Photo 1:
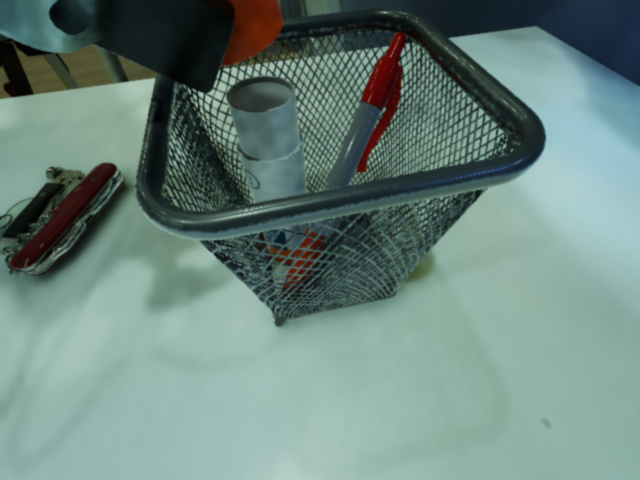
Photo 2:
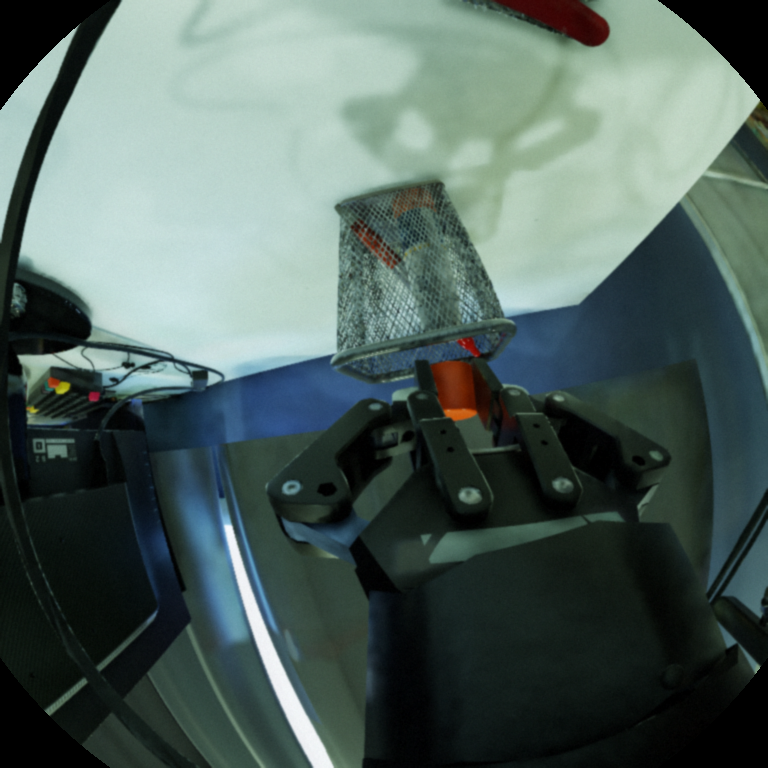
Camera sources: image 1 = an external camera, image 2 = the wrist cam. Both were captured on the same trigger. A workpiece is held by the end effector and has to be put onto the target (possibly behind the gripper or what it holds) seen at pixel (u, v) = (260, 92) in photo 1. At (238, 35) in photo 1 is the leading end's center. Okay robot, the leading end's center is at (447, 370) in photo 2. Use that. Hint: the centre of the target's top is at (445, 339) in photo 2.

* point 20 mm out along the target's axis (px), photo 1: (247, 22)
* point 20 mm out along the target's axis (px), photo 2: (452, 374)
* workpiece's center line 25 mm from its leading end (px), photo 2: (452, 415)
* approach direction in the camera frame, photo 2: [-0.17, -0.98, 0.12]
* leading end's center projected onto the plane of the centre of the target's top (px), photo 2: (441, 338)
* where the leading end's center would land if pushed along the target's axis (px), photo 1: (252, 96)
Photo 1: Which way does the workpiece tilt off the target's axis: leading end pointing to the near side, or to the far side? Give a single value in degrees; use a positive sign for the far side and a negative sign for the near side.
5.0
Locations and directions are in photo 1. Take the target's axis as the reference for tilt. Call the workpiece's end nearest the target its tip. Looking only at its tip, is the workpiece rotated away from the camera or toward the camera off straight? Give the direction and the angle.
Away from the camera, 5.0°
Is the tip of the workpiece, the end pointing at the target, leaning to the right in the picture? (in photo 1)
Yes
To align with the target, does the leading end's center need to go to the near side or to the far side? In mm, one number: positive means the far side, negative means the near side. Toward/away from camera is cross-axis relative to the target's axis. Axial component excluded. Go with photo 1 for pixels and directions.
2.1
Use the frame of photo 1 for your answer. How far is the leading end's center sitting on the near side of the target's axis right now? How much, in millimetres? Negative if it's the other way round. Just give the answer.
2.1
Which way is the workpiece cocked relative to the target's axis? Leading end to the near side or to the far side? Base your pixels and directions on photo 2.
far side
